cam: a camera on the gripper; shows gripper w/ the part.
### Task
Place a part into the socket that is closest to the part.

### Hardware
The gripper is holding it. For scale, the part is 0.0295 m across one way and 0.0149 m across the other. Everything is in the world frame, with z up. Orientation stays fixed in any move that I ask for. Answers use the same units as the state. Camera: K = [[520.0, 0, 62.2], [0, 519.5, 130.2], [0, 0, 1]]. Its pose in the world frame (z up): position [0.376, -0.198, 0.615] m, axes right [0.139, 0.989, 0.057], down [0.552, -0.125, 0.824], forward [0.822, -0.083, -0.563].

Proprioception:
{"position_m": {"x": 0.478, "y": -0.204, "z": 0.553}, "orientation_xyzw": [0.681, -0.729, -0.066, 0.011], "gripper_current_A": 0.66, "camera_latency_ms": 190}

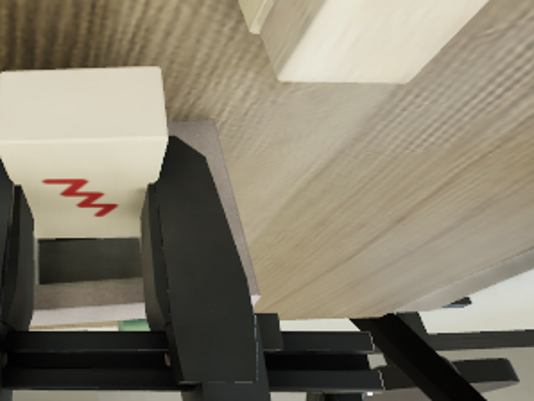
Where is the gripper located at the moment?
{"x": 0.478, "y": -0.204, "z": 0.553}
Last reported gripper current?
0.66 A
